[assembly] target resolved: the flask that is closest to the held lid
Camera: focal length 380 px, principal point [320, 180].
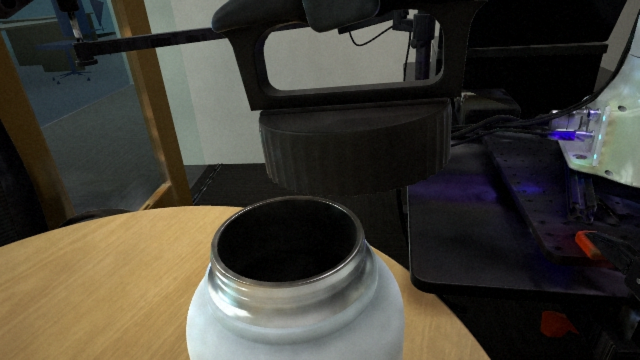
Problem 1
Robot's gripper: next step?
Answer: Tilt the held lid's rear end 3.6° right and 4.3° to the near side, pivoting on its lower end. Move the held lid 27.7 mm left and 12.7 mm to the near side. Then slide it straight on.

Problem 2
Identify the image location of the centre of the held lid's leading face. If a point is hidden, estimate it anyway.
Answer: [356, 157]

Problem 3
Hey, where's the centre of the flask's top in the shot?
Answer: [288, 232]

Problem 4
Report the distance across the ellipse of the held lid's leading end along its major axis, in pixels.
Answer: 183 px

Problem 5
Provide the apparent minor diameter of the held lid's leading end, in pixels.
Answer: 65 px

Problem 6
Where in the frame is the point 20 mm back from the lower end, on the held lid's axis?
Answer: [351, 105]

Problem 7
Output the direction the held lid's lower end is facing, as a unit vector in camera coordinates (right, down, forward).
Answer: [0.12, 0.91, 0.39]

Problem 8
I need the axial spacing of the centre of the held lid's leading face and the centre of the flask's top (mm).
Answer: 23.8 mm

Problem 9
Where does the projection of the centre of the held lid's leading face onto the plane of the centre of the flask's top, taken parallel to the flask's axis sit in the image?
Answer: [356, 210]
